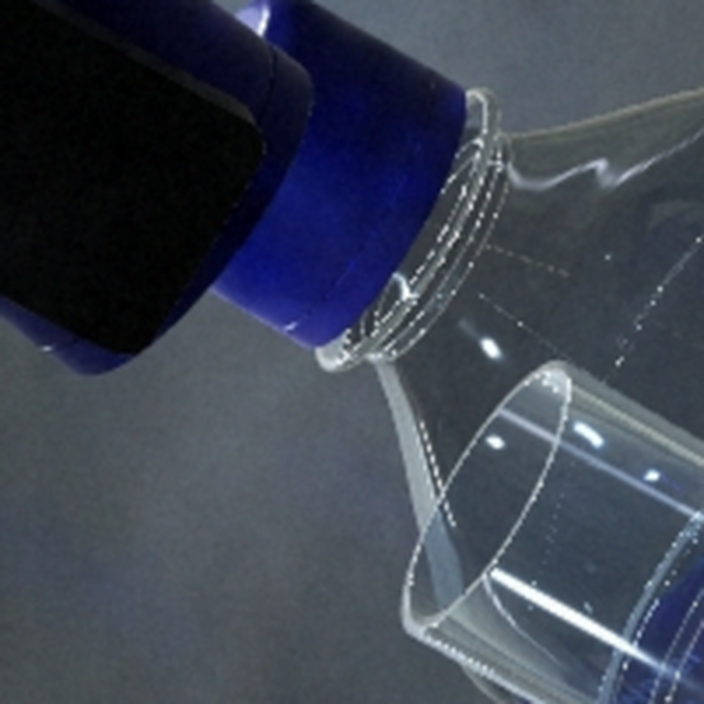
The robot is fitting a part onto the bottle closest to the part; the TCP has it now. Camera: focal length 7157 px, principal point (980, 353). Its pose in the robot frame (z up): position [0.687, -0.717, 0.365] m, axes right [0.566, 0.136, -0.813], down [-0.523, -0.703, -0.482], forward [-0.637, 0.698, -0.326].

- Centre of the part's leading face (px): (191, 221)
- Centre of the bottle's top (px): (487, 497)
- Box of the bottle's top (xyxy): [401, 361, 574, 635]
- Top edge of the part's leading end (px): (303, 68)
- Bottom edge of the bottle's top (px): (408, 635)
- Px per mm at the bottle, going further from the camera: 3.5
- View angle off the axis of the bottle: 74°
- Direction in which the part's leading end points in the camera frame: [0.73, 0.57, 0.38]
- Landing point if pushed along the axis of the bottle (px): (509, 404)
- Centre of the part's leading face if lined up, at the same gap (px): (164, 313)
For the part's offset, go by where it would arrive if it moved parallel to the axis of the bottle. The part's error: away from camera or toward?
Away from the camera.
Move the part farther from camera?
No
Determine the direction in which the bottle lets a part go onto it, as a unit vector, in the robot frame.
[0.00, 0.00, -1.00]
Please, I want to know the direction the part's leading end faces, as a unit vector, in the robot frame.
[-0.13, -0.03, -0.99]
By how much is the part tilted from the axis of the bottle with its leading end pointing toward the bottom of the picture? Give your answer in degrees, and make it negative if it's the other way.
6
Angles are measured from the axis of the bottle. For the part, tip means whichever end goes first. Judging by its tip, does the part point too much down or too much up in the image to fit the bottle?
down
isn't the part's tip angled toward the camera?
no
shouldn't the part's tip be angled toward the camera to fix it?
yes
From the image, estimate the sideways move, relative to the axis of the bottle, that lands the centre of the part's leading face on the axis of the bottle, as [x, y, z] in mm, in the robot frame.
[0.4, -10.9, 0.0]
